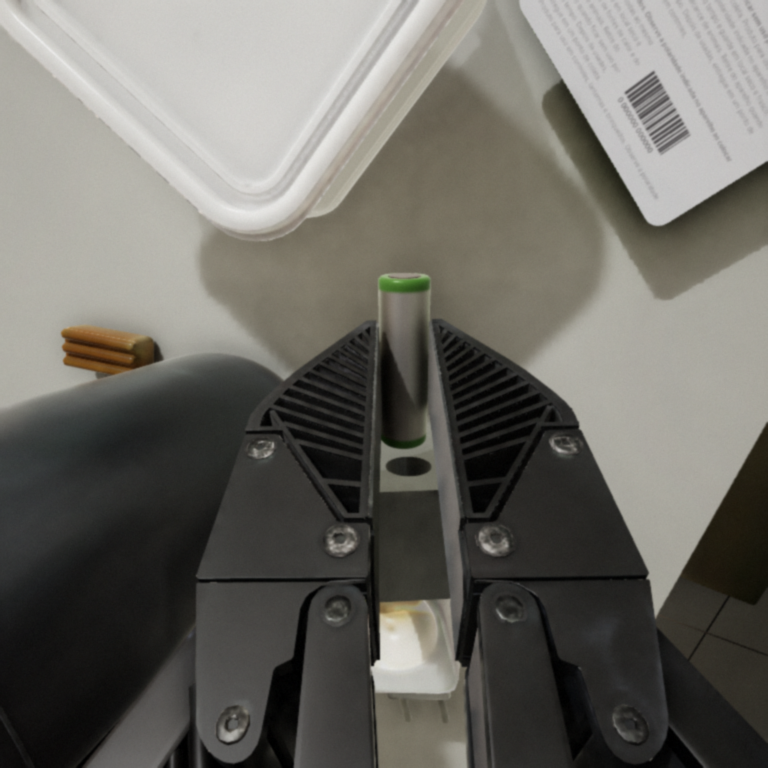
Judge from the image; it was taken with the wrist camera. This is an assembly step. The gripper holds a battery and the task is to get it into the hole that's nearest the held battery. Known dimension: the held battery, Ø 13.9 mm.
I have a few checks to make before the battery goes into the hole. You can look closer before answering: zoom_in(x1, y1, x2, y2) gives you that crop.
zoom_in(260, 290, 520, 550)
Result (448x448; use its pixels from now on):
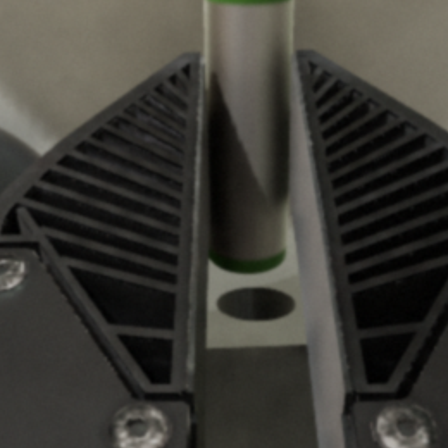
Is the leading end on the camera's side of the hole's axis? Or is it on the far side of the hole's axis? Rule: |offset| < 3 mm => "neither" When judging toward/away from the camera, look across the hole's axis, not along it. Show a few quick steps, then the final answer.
Leading end at (247, 262), hole at (255, 303)
Gap along the axis ≈ 10.1 mm
Pushed straight in, it lands at (247, 314)
Its miss has a component of 11.2 px towards the camera
Scale that way ≈ 2.37 px/mm
Offset = 11.2 / 2.37 = 4.7 mm
So: camera's side
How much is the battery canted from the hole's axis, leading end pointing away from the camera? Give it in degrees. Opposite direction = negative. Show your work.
If it were straight, the battery would be seen about 68° from end-on
It's seen about 61° from end-on
Its back end leans 68 - 61 = 7° towards the camera, so its leading end points away from the camera
So: +7
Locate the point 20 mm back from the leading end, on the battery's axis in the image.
(247, 157)
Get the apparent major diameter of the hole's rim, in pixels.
79
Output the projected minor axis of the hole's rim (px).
34
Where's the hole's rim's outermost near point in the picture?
(256, 321)
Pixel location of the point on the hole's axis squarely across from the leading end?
(256, 252)
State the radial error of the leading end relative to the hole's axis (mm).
5.0
